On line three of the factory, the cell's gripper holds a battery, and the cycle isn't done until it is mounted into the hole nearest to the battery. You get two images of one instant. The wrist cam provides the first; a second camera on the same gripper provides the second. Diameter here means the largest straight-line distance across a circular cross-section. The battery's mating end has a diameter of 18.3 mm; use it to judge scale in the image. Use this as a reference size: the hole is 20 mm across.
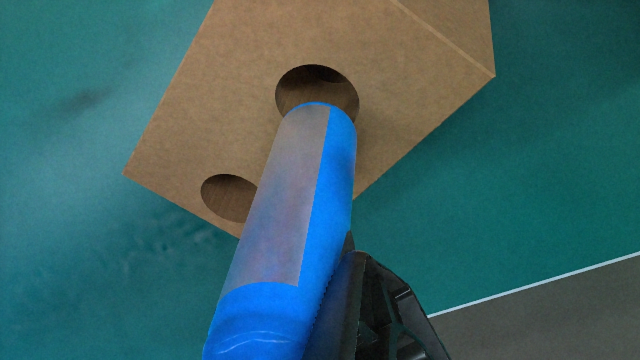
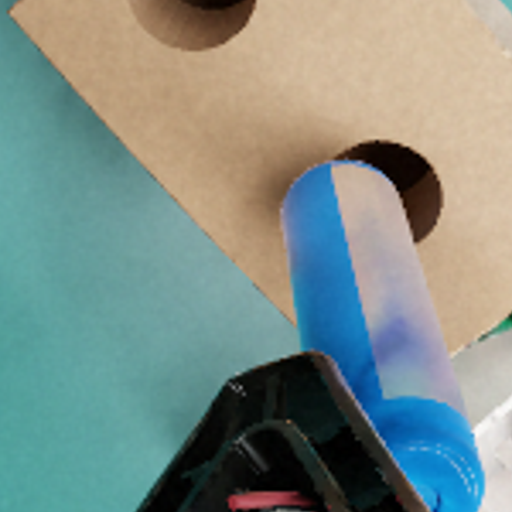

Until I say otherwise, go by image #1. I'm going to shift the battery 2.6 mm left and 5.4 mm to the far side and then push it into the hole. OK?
No. That move goes the wrong way. Swing the battery's back end 2° left and 11° to the far side, pivoting on its leading end. Shift the battery 2.6 mm left and 5.4 mm to the near side. Then push it straight in.
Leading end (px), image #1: [318, 135]
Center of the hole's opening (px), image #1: [316, 102]
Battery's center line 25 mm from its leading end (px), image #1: [304, 198]
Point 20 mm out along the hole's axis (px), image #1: [298, 158]
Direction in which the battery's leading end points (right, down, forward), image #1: [0.10, -0.55, 0.83]
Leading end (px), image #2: [340, 208]
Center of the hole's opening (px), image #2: [379, 199]
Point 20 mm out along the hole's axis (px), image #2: [379, 254]
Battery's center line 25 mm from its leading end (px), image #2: [361, 302]
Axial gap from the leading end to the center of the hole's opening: 4.9 mm
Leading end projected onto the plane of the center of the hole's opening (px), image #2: [340, 196]
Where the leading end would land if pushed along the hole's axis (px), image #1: [321, 123]
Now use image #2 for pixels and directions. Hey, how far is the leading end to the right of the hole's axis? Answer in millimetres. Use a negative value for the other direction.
-6.0
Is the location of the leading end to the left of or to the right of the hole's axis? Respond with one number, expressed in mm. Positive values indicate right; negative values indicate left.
-6.0
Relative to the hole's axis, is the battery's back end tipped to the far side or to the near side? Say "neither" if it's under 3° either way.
Far side
